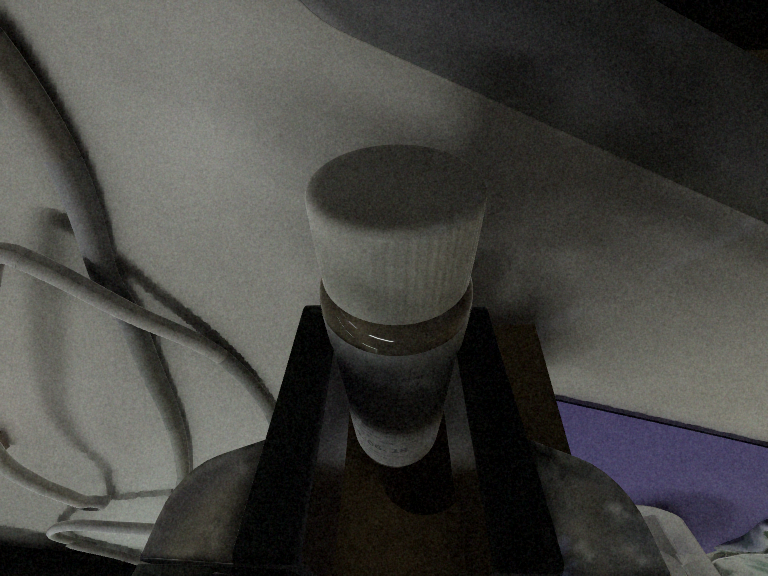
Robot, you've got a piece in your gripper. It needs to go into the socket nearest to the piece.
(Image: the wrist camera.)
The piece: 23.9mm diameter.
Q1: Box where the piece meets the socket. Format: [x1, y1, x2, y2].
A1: [160, 126, 610, 576]
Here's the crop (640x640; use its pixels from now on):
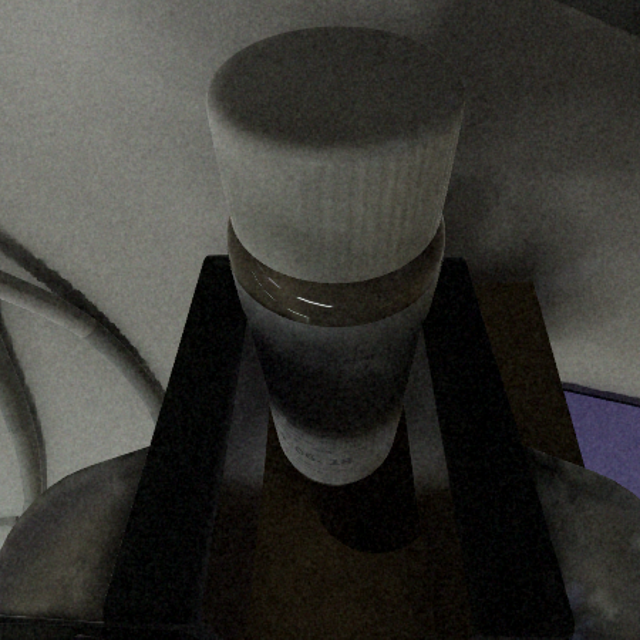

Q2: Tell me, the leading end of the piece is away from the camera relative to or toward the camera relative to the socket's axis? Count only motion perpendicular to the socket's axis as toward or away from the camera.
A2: away

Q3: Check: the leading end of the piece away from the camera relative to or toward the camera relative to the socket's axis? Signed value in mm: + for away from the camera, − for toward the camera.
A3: 11

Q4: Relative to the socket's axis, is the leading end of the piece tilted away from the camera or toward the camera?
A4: away

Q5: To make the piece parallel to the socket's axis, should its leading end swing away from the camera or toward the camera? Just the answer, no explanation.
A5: toward

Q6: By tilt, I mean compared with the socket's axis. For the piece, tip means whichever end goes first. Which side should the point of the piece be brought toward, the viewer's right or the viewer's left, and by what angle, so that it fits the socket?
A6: The viewer's right, 8°

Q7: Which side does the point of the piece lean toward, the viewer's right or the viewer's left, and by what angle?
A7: The viewer's left, 8°

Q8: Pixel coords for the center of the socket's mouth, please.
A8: [374, 476]

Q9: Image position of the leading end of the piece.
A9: [335, 425]

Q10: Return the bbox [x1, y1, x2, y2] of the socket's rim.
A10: [310, 416, 443, 552]

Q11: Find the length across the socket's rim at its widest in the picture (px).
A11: 138

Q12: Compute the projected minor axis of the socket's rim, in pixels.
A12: 131

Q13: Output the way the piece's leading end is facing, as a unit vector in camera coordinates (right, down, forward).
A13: [0.03, 0.68, 0.73]

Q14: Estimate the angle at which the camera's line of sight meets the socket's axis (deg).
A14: 28

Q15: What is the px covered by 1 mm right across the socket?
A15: 5.2

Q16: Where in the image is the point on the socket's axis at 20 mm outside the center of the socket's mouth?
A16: [353, 417]

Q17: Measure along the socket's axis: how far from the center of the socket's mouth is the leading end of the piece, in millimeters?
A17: 4 mm

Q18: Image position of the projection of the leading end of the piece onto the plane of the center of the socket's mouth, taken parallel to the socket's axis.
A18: [340, 435]
